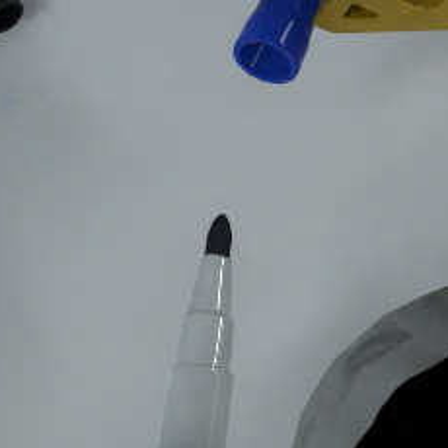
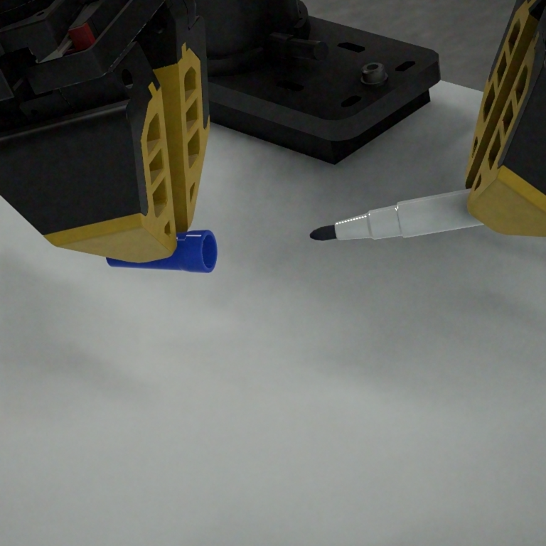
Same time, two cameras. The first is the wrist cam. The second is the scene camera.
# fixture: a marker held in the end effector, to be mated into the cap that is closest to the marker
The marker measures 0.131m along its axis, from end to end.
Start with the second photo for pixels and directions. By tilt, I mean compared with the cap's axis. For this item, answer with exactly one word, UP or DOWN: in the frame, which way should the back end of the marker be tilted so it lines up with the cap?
DOWN

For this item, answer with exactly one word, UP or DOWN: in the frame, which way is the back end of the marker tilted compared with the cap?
UP

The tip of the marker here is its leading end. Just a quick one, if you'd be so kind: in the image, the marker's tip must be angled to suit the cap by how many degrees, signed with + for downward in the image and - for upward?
-9°

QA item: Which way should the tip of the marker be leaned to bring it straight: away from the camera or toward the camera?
The tip should be leaned 12° away from the camera.

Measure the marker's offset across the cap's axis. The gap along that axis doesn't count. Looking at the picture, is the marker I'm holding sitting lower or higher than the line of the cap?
higher

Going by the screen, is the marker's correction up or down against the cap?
The correction is down on the screen.

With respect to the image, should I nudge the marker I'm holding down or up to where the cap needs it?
down

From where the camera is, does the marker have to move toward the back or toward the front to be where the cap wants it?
front

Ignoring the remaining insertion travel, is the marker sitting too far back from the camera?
Yes.
